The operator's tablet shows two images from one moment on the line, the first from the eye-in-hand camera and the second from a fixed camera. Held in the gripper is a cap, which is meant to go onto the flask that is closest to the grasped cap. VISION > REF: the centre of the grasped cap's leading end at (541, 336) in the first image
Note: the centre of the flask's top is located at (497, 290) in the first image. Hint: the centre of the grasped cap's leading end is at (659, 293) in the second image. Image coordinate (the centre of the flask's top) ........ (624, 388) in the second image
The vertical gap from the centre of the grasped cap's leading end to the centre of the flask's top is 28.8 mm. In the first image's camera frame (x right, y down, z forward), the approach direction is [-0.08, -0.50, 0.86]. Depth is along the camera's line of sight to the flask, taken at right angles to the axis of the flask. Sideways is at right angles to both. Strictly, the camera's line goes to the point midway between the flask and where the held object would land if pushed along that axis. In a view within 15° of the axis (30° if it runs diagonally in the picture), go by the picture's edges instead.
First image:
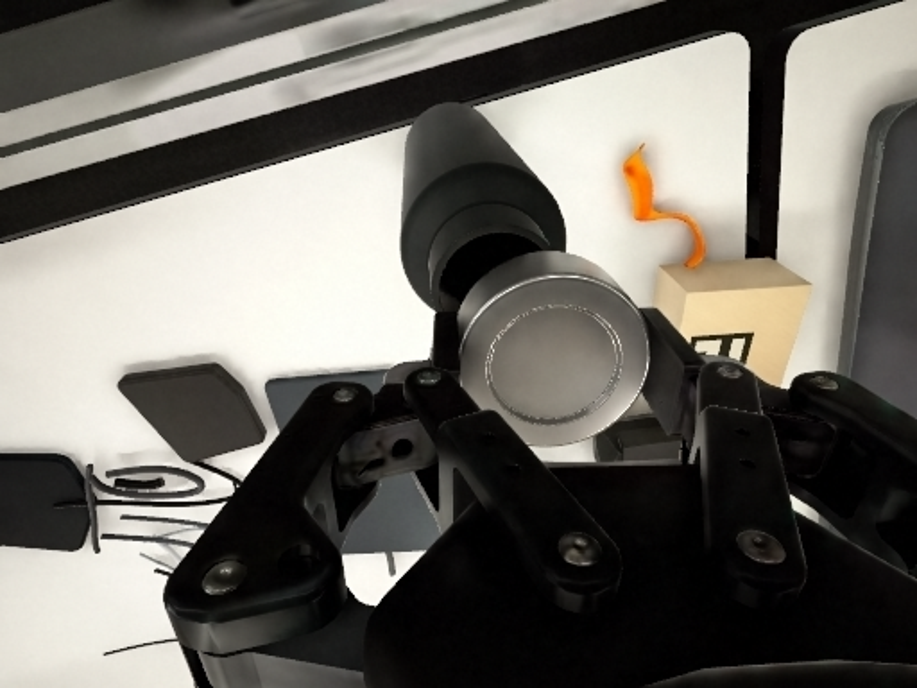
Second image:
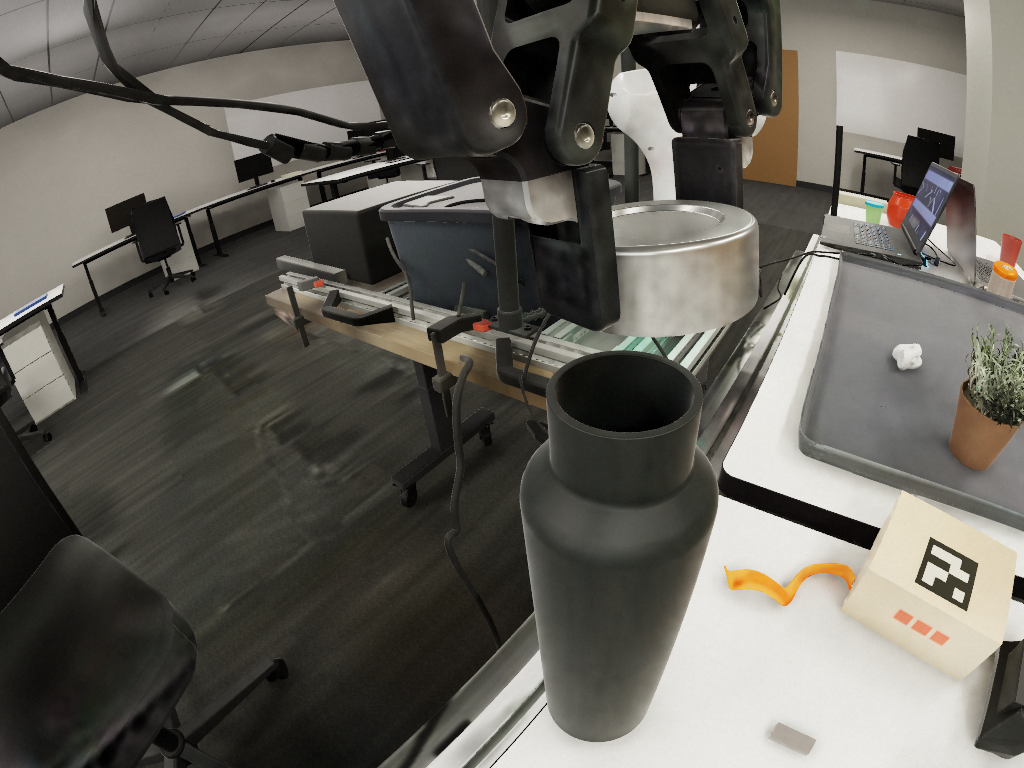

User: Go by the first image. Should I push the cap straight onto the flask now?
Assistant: Not yet. Swing the cap's back end 5° further from the camera, pivoting on its leading end. Move the cap 8 mm to the left and 7 mm nearer to the camera. Then slide it straight on.
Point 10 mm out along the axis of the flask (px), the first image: (501, 301)
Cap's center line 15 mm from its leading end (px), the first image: (549, 357)
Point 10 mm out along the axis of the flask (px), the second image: (625, 359)
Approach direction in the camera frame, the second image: [0.10, 0.84, 0.53]
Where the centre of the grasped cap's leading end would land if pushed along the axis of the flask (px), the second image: (655, 379)
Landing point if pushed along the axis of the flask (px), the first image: (525, 298)

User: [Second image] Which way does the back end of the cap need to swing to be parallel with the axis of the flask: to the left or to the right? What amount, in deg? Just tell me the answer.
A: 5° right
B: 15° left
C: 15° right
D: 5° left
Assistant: A

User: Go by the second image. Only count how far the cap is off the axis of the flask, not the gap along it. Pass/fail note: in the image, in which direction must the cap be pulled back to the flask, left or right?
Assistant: Left

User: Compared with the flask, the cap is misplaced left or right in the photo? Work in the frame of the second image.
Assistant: Right
